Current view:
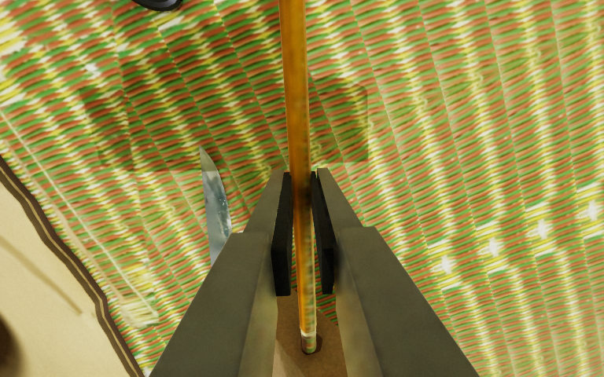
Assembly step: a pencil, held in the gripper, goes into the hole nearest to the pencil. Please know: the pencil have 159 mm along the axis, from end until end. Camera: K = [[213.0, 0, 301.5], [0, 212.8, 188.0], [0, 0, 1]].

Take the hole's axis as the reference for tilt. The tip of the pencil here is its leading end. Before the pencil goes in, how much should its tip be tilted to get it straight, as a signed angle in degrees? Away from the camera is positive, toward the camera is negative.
-6°
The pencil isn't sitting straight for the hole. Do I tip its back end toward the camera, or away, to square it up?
Away
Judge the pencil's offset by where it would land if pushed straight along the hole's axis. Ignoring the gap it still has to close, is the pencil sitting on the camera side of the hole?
Yes
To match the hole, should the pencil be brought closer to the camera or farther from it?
Farther
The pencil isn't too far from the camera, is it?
No, it isn't.
